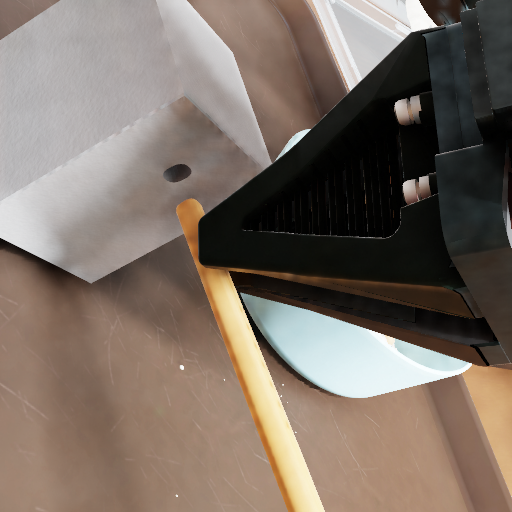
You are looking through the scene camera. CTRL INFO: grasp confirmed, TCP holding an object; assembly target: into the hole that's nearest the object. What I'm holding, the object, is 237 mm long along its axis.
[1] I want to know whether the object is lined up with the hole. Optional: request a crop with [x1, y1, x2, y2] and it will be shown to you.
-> [110, 140, 240, 270]
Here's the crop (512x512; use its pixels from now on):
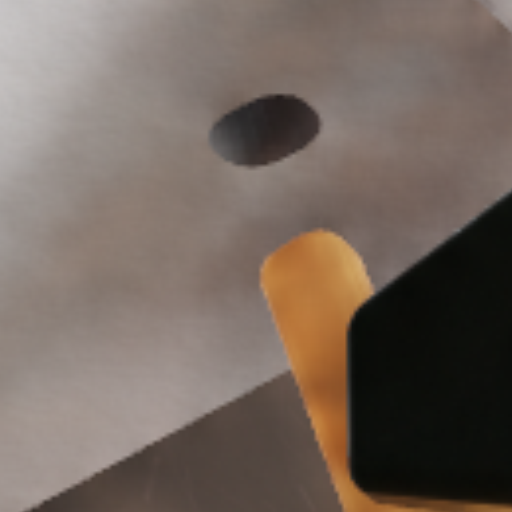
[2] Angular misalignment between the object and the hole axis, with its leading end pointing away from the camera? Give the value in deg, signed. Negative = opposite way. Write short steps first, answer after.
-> If it were straight, the object would be seen about 57° from end-on
It's seen about 52° from end-on
Its rear end leans 57 - 52 = 5° nearer to the camera, so its leading end points further from the camera
=> 5
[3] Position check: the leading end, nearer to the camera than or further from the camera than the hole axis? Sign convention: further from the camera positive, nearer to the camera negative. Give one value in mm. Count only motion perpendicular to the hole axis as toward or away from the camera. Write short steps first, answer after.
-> Leading end at (306, 259), hole at (264, 131)
Gap along the axis ≈ 12.0 mm
Pushed straight in, it lands at (269, 129)
Its miss has a component of 0.7 px nearer to the camera
Scale that way ≈ 7.87 px/mm
Offset = 0.7 / 7.87 = 0.1 mm
=> -0.1
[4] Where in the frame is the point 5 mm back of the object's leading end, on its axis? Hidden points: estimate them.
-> (326, 310)
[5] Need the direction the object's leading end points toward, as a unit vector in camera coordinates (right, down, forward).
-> [-0.33, -0.77, 0.55]
